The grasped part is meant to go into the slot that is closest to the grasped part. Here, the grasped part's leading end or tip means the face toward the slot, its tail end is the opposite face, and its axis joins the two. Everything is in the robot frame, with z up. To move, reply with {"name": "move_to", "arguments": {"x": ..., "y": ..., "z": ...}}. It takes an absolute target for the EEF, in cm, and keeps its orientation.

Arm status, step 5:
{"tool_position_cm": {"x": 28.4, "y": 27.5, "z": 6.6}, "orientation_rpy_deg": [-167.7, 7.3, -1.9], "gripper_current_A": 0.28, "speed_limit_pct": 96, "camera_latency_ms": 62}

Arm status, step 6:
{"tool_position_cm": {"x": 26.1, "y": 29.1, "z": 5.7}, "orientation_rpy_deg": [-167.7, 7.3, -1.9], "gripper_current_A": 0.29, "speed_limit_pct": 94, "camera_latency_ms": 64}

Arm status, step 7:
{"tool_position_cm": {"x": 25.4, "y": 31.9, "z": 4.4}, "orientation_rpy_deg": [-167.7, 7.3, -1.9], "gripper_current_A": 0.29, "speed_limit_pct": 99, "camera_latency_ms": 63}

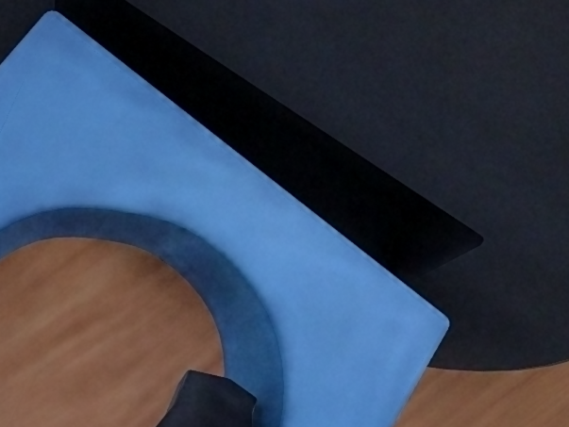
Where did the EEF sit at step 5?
{"x": 28.4, "y": 27.5, "z": 6.6}
